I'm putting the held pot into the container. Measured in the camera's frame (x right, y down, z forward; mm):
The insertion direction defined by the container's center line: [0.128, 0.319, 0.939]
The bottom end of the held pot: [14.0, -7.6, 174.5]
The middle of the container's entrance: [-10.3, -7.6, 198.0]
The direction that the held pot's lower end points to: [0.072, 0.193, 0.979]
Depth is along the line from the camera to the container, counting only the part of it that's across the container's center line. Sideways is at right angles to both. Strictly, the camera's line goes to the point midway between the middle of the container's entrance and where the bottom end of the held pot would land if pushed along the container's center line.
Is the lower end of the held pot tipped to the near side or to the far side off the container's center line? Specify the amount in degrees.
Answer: Far side, 8°
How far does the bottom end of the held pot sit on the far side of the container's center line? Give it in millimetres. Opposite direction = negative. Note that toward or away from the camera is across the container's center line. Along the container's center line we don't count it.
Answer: -15.1
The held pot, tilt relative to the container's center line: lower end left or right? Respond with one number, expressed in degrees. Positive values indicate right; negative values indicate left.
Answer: -1
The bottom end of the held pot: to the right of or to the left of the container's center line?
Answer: Right
